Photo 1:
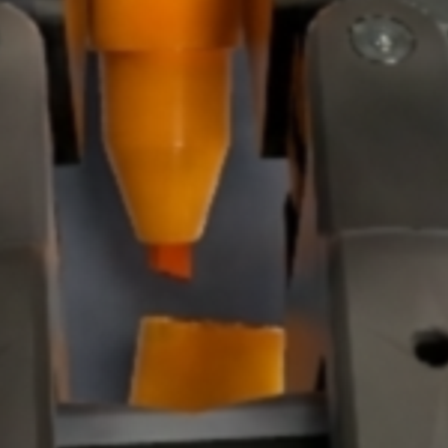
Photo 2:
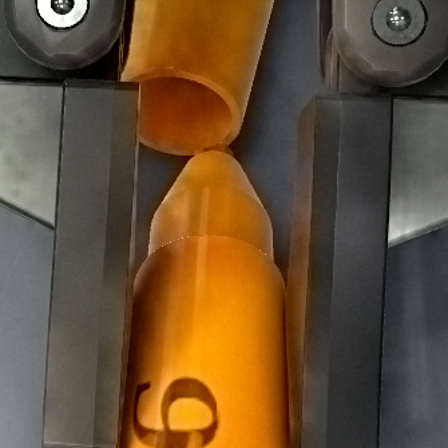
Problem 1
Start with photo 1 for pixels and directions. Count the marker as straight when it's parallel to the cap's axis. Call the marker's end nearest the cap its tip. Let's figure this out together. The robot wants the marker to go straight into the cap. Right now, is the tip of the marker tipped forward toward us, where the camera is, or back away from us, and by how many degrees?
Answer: Back away from us, 13 degrees.

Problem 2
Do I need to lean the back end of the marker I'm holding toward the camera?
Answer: No.

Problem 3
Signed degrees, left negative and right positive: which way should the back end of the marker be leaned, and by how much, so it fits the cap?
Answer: +6°

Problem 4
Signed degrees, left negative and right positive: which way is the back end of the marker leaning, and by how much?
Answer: -6°

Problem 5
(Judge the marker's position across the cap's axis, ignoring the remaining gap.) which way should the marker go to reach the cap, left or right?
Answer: right

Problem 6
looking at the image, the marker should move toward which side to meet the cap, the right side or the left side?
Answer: the right side
